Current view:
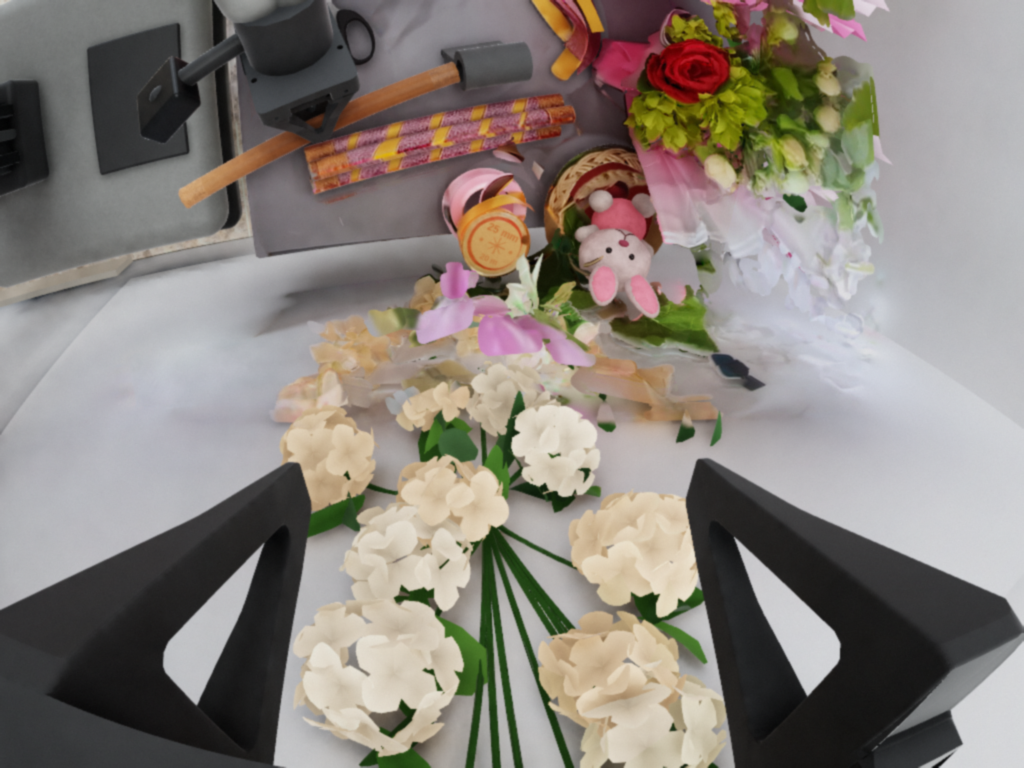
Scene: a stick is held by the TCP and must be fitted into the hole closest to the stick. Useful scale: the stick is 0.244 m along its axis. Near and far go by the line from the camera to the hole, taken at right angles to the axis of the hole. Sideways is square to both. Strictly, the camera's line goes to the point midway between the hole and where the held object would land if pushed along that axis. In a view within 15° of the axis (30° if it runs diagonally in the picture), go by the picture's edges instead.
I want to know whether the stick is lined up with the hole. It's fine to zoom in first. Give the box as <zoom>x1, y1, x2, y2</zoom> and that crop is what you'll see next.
<zoom>370, 20, 490, 140</zoom>
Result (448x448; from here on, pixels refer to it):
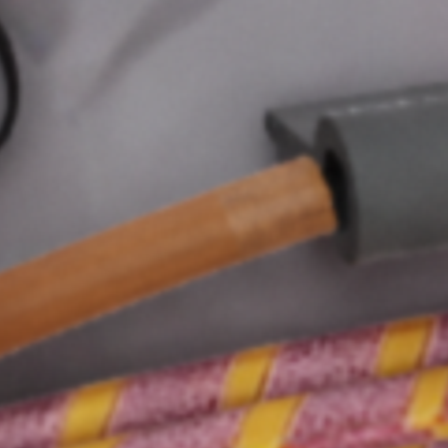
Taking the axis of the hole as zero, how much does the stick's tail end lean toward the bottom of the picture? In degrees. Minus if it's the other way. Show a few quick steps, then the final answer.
Leading end at (322,192)
50 mm back along its center line: (105,272)
If it were straight, that would be at (95,237)
The difference has a component of 35.8 px toward the bottom of the picture
At about 4.47 px/mm, that's 35.8 / 4.47 = 8.0 mm
Its tail end leans asin(8.0 / 50) = 9° that way, so its leading end points toward the top of the picture
So: +9
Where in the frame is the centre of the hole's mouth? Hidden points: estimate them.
(336,190)
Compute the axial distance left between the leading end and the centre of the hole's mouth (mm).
4.2
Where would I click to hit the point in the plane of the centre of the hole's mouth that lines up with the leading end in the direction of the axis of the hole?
(341,188)
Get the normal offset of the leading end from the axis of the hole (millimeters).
5.4
